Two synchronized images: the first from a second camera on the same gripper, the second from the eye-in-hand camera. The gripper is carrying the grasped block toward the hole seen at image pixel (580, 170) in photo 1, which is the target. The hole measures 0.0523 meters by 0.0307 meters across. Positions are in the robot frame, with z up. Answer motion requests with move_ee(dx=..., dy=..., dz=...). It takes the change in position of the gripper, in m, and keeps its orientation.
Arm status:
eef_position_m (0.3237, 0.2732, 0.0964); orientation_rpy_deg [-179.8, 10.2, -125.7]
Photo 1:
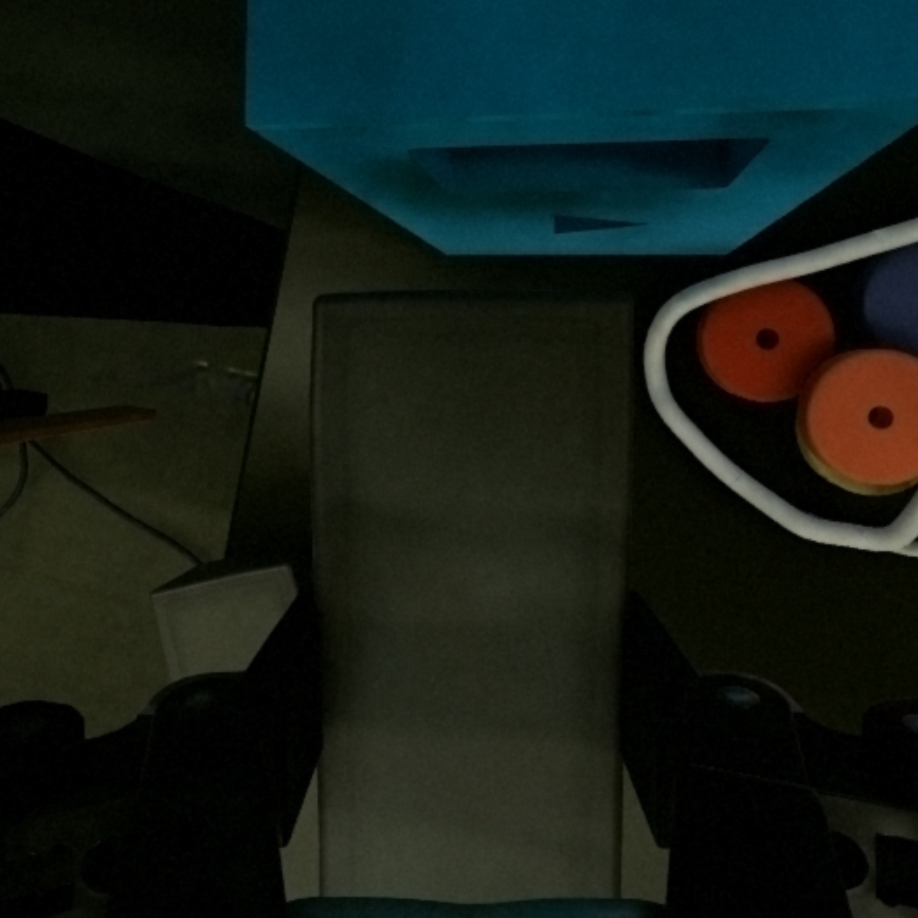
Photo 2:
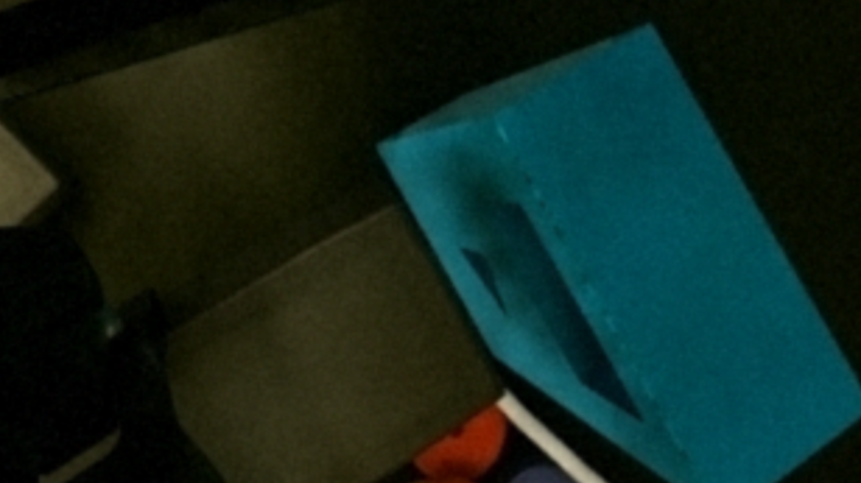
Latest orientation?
[-179.8, 10.2, -125.7]
